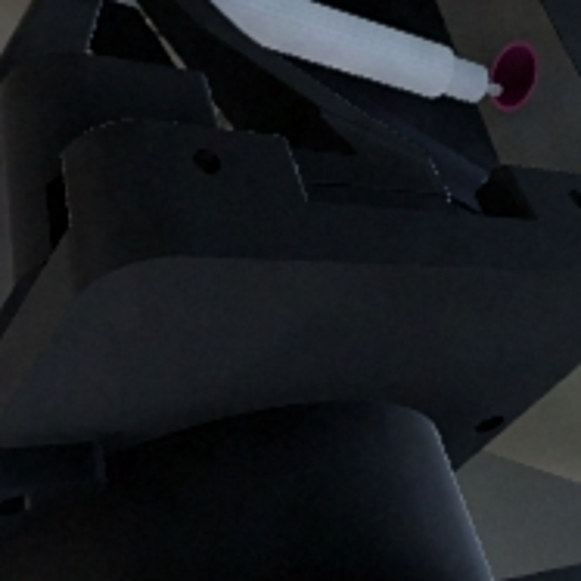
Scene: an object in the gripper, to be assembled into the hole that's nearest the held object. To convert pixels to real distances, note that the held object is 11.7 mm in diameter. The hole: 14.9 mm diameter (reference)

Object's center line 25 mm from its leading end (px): [412, 63]
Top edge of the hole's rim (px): [522, 45]
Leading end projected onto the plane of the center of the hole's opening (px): [513, 95]
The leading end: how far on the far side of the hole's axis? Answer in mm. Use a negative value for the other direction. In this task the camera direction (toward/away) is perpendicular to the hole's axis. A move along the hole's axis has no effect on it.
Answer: -2
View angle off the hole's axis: 51°
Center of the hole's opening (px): [513, 75]
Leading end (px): [500, 91]
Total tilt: 1°
